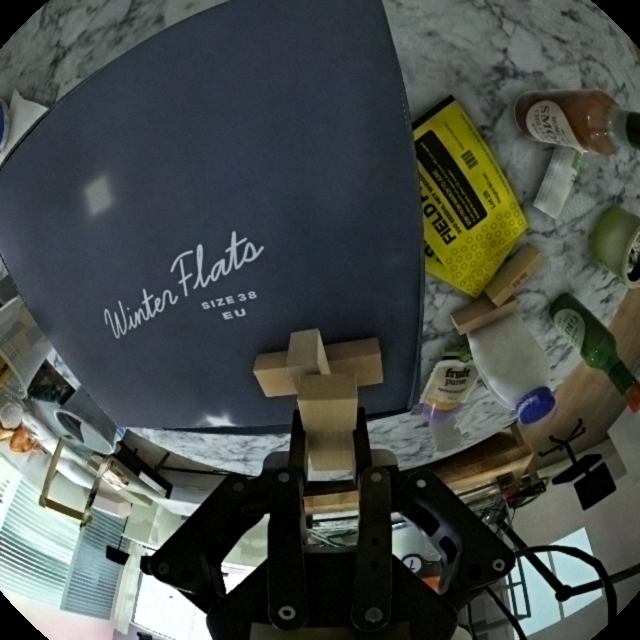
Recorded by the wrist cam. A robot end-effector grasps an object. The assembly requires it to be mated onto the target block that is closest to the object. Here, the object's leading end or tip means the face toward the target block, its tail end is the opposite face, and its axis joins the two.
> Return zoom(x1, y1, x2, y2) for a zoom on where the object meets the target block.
zoom(240, 290, 430, 480)
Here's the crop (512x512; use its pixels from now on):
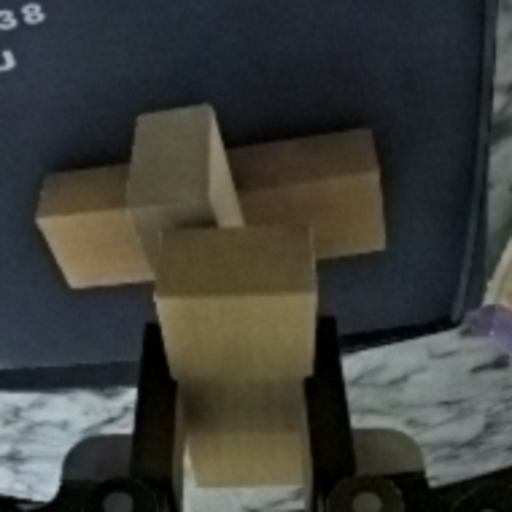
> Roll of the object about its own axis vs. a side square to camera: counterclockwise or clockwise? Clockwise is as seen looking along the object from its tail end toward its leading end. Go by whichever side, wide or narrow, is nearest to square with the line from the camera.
counterclockwise
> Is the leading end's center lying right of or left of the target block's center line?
right
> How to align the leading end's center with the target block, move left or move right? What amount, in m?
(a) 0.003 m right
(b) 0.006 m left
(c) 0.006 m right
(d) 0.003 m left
b
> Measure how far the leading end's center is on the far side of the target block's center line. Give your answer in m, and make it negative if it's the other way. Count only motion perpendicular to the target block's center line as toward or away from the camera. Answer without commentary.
0.004
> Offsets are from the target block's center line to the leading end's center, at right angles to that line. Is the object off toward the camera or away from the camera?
away from the camera
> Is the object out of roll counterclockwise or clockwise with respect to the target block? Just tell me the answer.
clockwise
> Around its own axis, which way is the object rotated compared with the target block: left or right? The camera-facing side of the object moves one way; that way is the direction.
right
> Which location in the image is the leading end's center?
(243, 349)
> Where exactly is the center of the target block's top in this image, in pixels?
(213, 332)
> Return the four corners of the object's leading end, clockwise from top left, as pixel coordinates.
(159, 227), (310, 221), (302, 430), (197, 434)
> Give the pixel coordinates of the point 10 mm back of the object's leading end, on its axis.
(244, 391)
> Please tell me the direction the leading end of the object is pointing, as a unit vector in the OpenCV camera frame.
[0.01, -0.60, 0.80]
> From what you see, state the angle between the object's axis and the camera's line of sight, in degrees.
57°
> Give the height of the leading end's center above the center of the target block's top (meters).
0.001 m
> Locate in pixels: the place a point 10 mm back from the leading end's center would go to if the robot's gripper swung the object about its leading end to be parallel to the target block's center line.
(244, 391)
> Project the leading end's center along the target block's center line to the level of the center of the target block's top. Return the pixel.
(243, 344)
